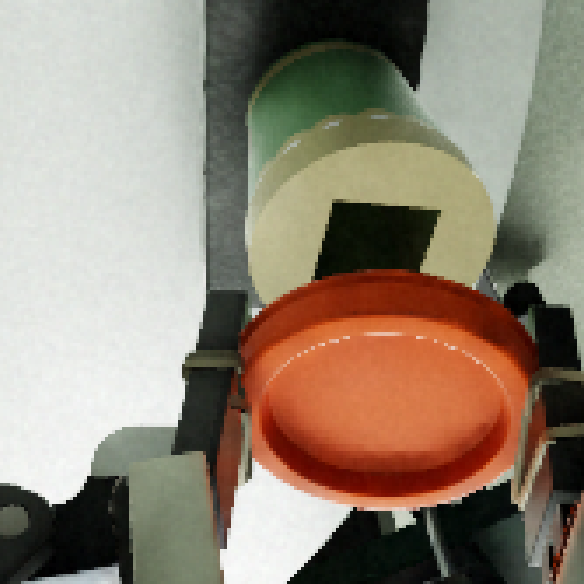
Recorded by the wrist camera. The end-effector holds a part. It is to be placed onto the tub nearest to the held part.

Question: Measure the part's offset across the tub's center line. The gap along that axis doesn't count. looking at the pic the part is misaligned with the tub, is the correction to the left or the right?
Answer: to the right
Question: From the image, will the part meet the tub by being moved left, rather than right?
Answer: No
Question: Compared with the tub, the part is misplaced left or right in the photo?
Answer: Left
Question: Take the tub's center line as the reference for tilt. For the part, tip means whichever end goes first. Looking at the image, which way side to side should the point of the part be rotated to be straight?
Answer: Left
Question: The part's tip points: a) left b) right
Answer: b
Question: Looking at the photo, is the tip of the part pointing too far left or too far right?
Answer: It's pointing too far right.
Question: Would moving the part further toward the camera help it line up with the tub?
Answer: Yes
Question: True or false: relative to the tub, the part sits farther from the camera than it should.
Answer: True
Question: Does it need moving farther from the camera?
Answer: No.
